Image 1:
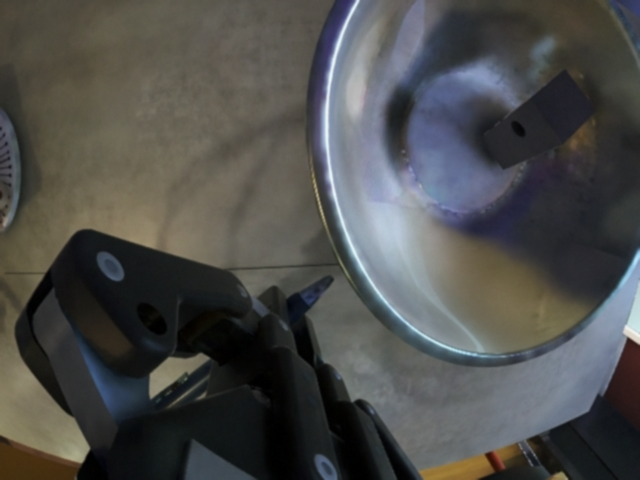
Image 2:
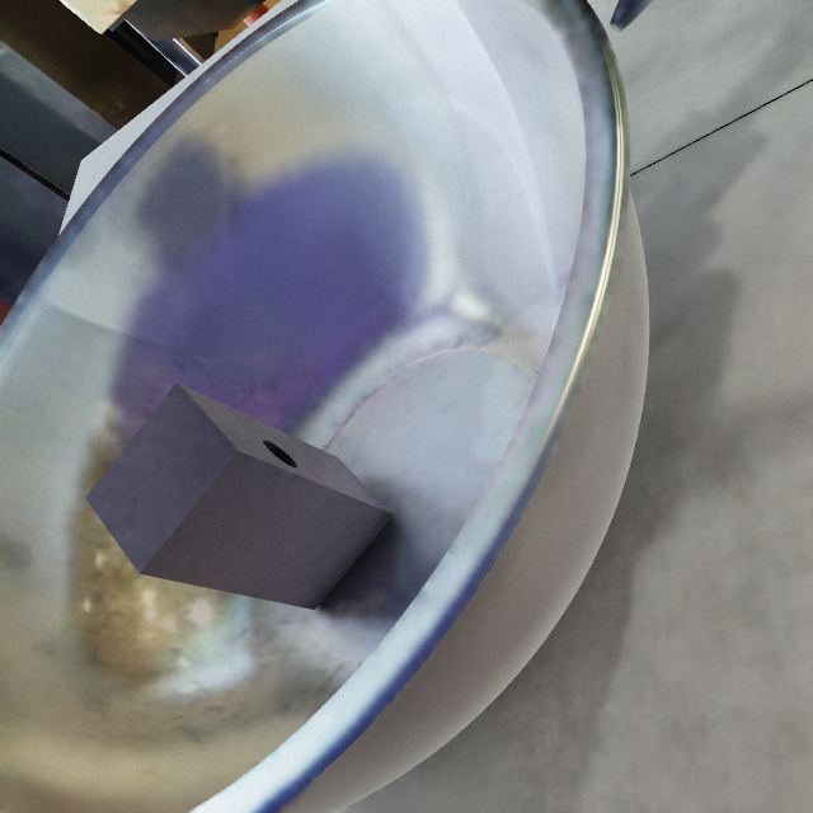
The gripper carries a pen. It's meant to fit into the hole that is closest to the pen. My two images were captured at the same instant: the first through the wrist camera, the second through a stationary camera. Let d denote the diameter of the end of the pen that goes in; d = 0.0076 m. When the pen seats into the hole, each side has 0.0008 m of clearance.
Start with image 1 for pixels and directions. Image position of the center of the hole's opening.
(518, 129)
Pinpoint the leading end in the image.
(332, 277)
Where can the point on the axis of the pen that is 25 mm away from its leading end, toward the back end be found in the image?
(287, 313)
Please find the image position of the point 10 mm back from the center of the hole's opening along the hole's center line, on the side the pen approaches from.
(505, 140)
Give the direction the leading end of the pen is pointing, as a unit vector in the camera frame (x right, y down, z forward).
[0.77, -0.64, -0.01]
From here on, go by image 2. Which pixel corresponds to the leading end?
(615, 27)
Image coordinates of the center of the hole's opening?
(280, 453)
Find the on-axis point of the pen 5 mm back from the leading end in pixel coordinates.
(629, 6)
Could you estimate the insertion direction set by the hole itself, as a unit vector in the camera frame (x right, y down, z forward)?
[-0.63, 0.77, 0.08]
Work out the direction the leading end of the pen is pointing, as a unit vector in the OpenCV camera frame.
[-0.57, 0.81, 0.14]
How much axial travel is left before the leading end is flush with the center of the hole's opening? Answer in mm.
112.5 mm
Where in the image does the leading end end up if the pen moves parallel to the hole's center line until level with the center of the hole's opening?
(271, 451)
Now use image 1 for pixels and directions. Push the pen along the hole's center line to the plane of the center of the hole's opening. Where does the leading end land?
(520, 125)
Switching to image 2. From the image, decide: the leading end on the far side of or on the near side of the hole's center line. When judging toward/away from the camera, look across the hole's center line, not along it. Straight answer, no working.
Near side
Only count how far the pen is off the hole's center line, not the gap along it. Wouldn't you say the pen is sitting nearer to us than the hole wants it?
Yes
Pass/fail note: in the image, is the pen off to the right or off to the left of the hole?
Off to the left
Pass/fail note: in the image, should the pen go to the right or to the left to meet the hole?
To the right
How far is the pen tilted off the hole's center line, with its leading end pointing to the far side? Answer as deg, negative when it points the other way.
3
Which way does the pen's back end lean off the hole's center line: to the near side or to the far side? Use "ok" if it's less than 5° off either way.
ok
